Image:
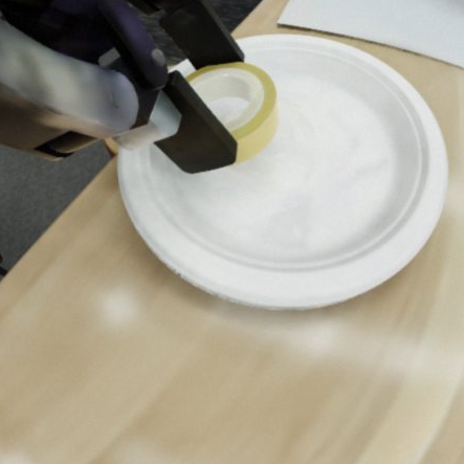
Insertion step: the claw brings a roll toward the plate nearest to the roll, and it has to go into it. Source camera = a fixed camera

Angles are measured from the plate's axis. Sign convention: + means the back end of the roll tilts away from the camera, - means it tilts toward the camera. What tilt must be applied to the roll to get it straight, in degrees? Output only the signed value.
+3

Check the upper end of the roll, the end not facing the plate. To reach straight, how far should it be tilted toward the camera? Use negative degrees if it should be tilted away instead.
-3°

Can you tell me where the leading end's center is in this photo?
[224, 120]

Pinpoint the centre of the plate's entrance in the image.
[286, 122]

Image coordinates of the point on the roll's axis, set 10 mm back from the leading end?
[218, 103]

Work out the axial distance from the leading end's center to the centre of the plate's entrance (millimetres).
8

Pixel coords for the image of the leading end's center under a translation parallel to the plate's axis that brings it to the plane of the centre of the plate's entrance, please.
[226, 134]

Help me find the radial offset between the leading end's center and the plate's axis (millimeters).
27
